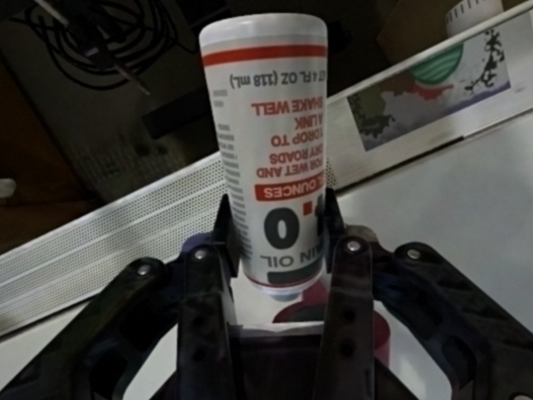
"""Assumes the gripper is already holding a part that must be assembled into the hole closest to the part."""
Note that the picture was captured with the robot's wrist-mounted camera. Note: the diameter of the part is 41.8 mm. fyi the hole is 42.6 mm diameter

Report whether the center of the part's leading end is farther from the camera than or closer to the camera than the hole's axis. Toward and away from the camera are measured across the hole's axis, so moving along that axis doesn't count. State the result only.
closer
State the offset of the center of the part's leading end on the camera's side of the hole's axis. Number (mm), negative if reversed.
5.2
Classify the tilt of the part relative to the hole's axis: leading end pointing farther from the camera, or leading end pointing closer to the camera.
farther
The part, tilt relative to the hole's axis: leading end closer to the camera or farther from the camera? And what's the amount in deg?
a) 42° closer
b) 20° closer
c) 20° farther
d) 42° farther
c
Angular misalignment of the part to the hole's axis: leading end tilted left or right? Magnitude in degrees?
1° left
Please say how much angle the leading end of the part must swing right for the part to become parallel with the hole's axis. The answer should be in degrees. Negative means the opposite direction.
1
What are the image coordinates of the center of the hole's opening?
(328, 322)
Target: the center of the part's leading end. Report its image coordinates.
(285, 289)
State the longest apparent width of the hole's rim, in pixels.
75
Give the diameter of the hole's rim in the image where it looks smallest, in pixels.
38
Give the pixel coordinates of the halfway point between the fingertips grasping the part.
(279, 206)
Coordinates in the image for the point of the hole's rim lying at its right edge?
(365, 321)
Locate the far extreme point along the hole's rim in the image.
(325, 305)
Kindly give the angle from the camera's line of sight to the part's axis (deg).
48
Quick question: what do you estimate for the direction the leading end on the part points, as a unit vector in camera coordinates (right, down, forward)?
[0.07, 0.85, 0.52]
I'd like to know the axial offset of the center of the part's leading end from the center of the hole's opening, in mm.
22.9
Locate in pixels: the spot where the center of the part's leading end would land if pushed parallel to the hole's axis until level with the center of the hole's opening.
(287, 327)
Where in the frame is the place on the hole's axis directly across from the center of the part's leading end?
(327, 285)
